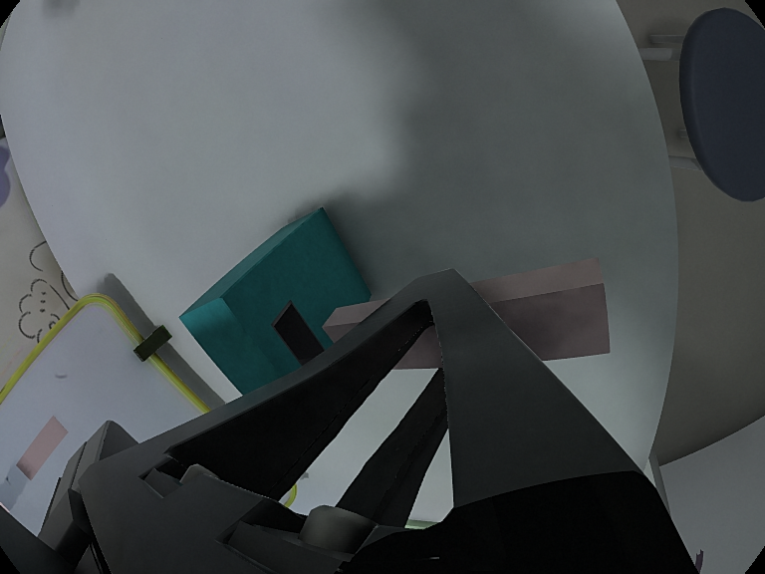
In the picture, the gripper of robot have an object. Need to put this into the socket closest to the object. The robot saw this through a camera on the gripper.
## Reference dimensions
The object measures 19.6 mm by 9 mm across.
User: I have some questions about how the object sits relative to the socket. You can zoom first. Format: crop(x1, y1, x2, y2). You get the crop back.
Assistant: crop(210, 170, 560, 520)
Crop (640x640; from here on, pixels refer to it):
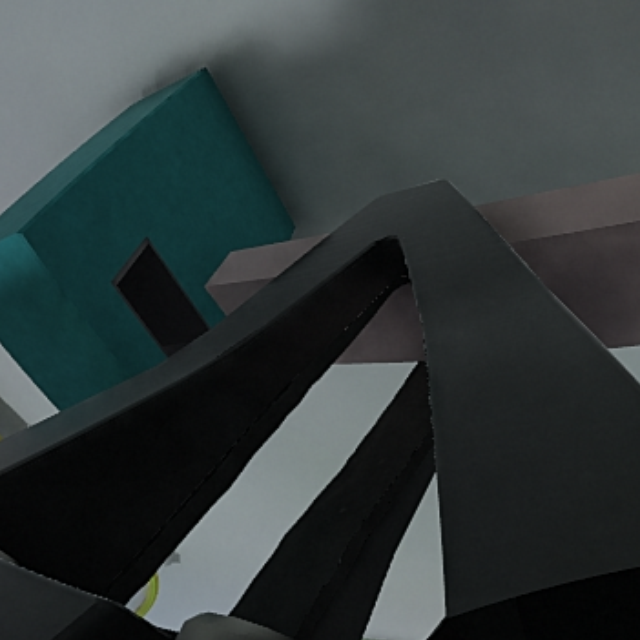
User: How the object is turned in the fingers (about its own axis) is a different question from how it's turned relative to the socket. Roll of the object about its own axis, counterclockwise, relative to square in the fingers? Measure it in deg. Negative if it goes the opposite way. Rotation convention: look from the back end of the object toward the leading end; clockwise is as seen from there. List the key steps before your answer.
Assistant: Across its leading end, its midline runs from (217, 268) to (276, 346)
Square in the fingers, that would run from (218, 267) to (275, 347)
So it's rolled about 1° counterclockwise
Final answer: +1
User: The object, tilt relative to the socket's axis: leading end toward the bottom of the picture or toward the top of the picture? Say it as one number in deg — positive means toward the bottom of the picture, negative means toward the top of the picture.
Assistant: -6
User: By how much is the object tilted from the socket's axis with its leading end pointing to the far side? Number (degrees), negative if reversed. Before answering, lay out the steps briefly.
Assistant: If it were straight, the object would be seen about 57° from end-on
It's seen about 45° from end-on
Its back end leans 57 - 45 = 12° to the near side, so its leading end points to the far side
Final answer: +12
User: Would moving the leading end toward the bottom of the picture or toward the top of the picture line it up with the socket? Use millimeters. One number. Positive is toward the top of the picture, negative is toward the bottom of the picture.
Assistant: +2.6
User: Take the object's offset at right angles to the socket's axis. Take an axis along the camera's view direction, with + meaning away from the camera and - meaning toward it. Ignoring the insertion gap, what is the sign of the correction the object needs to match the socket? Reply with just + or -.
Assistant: -
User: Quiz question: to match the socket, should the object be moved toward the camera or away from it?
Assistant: Toward it
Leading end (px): (247, 309)
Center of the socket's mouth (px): (168, 313)
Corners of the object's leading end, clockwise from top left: (230, 251), (286, 329), (265, 365), (203, 286)
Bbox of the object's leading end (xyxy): [203, 251, 286, 365]
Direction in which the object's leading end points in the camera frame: [-0.78, 0.17, 0.61]
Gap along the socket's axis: 12.1 mm
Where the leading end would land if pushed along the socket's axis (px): (195, 321)
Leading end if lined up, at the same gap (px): (222, 300)
